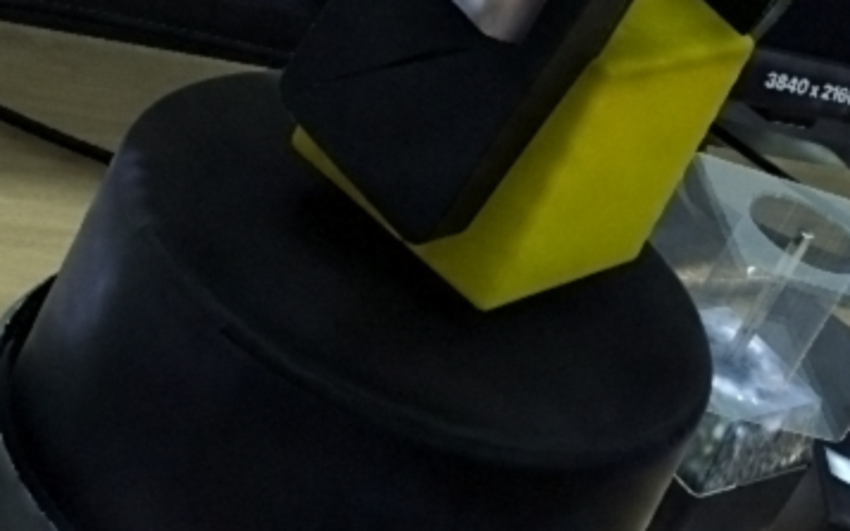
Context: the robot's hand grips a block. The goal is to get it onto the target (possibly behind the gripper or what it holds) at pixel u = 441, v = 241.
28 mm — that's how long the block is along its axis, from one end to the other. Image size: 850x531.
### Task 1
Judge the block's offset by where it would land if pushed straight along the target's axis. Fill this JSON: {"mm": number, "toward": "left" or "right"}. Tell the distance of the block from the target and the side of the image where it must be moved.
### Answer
{"mm": 1, "toward": "left"}
